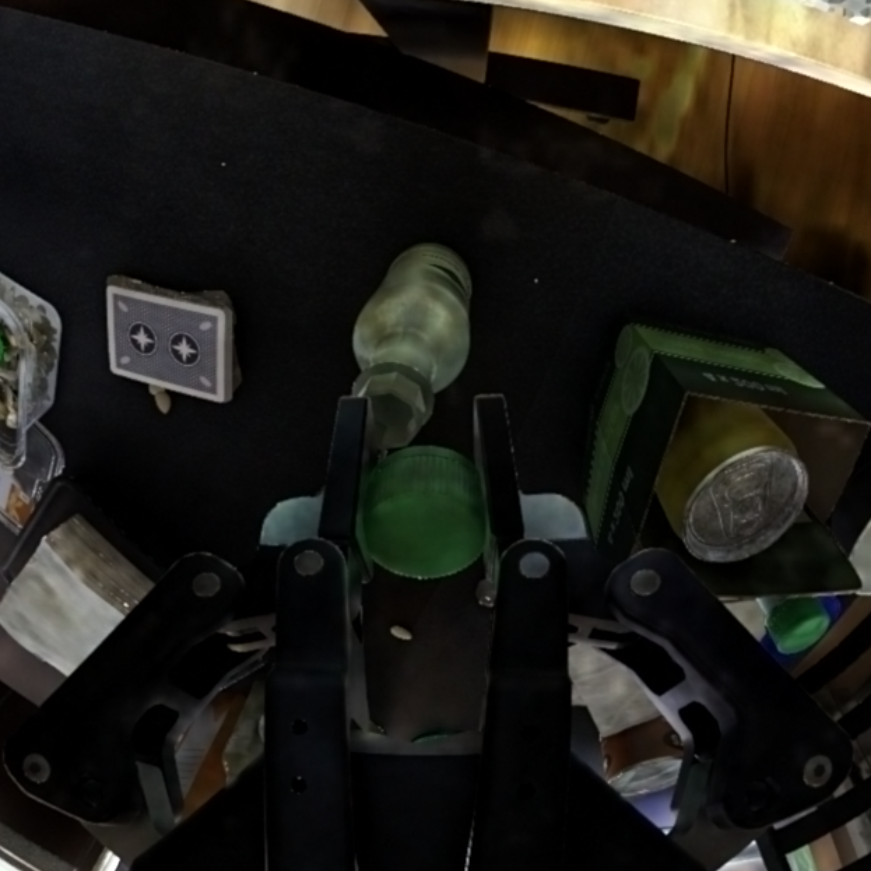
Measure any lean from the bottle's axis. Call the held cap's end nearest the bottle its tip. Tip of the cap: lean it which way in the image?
Right
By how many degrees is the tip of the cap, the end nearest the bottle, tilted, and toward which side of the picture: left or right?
4° to the left
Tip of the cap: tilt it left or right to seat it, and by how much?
Right by 4°
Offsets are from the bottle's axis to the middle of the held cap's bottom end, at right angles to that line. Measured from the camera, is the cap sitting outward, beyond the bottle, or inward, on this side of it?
Inward
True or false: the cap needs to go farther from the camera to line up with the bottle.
True
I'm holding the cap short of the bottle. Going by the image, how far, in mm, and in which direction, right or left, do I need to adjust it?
14 mm, left
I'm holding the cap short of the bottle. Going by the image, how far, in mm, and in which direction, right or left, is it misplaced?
14 mm, right
